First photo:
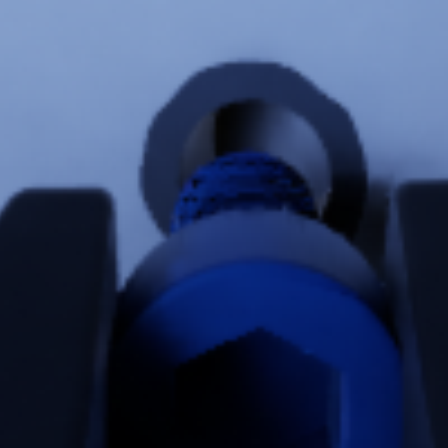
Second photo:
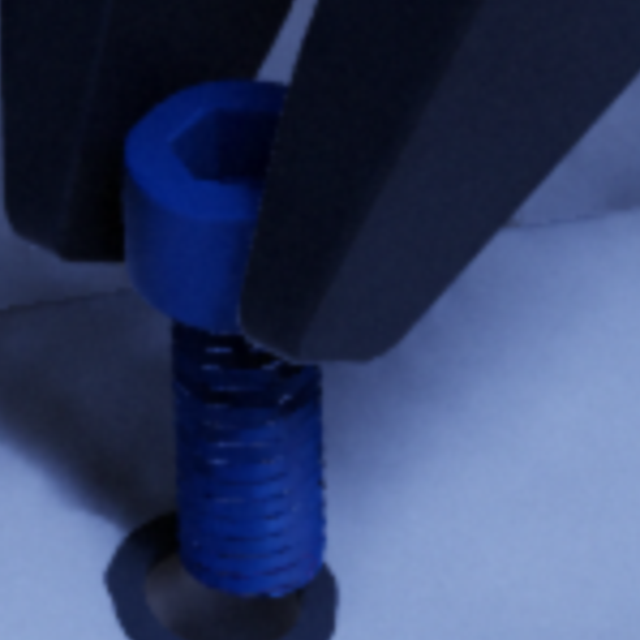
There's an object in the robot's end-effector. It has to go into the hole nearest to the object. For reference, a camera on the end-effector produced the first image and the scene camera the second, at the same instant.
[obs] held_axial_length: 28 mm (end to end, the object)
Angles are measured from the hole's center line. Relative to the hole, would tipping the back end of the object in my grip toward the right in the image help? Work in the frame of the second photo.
Yes
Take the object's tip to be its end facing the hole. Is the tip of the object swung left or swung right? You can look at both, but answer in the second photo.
It's swung right.
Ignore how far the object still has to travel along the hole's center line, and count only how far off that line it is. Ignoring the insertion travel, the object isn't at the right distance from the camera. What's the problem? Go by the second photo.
It's too far from the camera.
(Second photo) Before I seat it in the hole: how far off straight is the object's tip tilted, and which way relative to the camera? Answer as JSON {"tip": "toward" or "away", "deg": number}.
{"tip": "toward", "deg": 5}
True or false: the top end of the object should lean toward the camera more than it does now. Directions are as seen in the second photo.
True
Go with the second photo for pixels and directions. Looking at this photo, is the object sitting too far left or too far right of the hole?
It's sitting too far right.
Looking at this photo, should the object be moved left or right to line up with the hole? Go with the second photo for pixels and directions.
It should be moved left.
